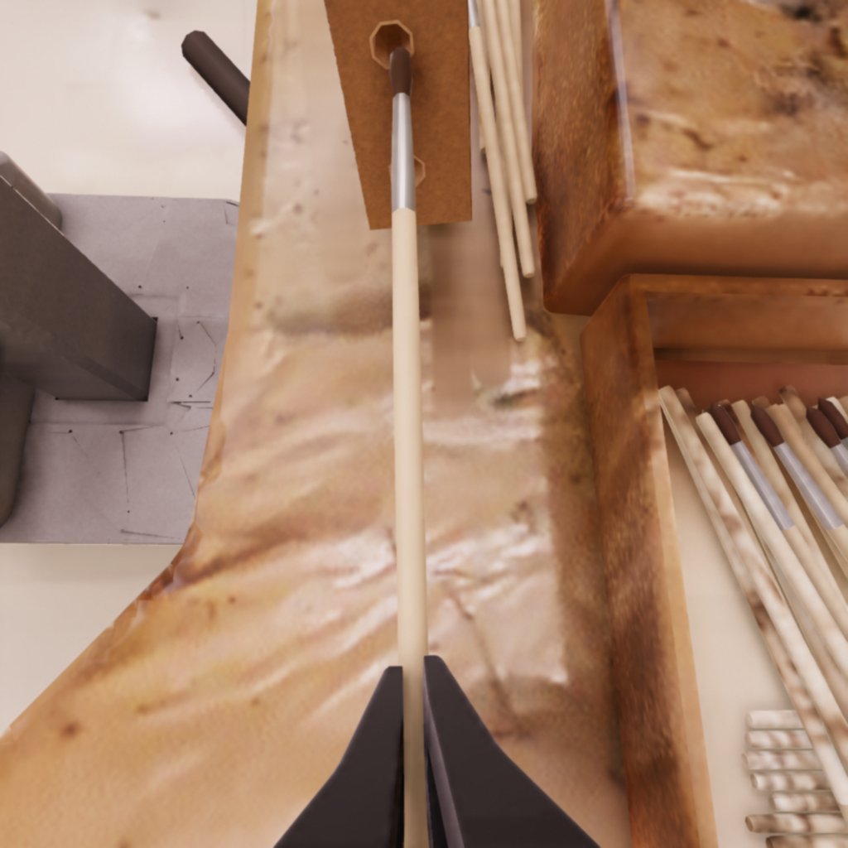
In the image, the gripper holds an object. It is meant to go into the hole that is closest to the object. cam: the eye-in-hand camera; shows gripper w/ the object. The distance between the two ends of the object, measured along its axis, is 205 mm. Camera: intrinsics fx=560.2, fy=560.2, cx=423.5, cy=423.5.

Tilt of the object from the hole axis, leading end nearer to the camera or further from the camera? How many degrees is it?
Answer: nearer, 18 deg
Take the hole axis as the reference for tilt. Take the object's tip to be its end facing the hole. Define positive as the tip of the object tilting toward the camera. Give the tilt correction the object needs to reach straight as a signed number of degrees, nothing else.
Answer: -18
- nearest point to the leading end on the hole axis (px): [391, 47]
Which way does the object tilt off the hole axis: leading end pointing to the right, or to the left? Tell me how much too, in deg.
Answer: left, 1 deg
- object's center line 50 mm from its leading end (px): [404, 204]
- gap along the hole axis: 0.001 m
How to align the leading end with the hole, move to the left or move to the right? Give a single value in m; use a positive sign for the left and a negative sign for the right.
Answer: 0.002
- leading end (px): [400, 45]
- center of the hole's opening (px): [391, 45]
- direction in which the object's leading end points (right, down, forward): [-0.03, -0.96, 0.27]
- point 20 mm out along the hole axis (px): [391, 82]
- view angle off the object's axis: 40 deg
